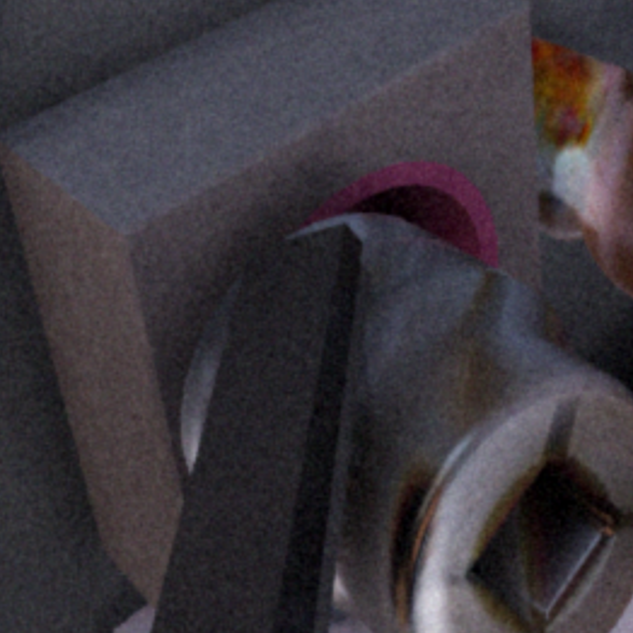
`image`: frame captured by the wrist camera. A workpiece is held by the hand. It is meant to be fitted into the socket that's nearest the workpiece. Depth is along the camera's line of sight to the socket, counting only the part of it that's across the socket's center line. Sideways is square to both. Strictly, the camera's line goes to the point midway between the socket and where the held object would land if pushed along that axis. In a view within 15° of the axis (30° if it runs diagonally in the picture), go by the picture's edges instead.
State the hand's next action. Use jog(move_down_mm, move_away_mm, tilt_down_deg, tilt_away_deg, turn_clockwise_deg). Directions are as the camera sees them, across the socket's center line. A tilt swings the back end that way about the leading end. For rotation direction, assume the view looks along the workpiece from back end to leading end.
jog(-6.8, 10.6, -1, 11, 0)
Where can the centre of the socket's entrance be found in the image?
[371, 338]
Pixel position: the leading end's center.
[331, 375]
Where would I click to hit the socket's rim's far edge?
[443, 393]
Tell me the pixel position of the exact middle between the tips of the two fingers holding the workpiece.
[420, 390]
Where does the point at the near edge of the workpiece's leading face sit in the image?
[217, 295]
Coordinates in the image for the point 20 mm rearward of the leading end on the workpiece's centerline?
[431, 455]
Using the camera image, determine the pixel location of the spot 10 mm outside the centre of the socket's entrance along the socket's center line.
[425, 375]
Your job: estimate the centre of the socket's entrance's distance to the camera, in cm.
16.9 cm
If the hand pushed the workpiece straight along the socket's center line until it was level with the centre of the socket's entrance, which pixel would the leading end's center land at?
[302, 353]
